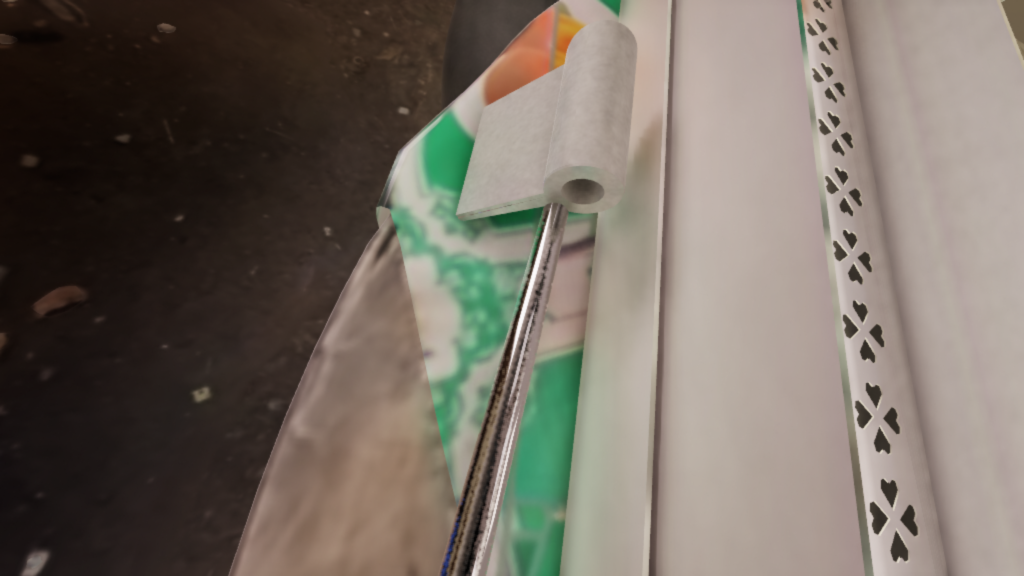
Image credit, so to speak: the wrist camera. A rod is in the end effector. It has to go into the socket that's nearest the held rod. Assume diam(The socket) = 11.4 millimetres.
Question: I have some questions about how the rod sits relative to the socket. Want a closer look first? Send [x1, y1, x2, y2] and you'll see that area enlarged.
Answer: [480, 160, 640, 320]
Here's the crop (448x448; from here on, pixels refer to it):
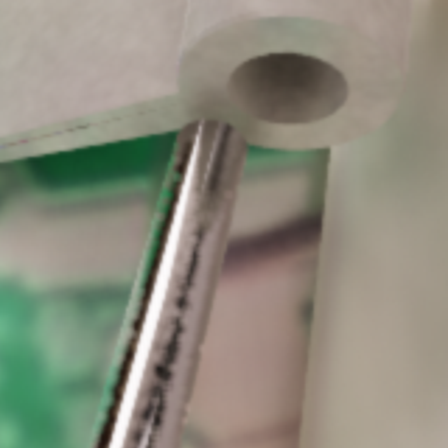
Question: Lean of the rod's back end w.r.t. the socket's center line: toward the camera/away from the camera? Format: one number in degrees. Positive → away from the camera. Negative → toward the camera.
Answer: -14
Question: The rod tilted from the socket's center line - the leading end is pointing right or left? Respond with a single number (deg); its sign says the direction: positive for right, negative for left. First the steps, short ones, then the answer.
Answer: Leading end at [211, 147]
30 mm back along its center line: [148, 391]
If it were straight, that would be at [167, 424]
The difference has a component of 19.4 px left
At about 11.05 px/mm, that's 19.4 / 11.05 = 1.8 mm
Its back end leans asin(1.8 / 30) = 3° that way, so its leading end points right
Answer: 3
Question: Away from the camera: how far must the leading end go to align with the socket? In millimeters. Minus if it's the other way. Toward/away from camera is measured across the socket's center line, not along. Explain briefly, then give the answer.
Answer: Leading end at [211, 147], socket at [286, 90]
Gap along the axis ≈ 2.5 mm
Pushed straight in, it lands at [214, 126]
Its miss has a component of 43.2 px away from the camera
Scale that way ≈ 5.75 px/mm
Offset = 43.2 / 5.75 = 7.5 mm
Answer: -7.5
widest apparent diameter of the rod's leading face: 72 px
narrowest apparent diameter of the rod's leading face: 52 px
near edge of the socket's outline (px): [294, 52]
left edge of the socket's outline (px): [226, 84]
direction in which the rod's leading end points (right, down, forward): [0.25, -0.83, 0.50]
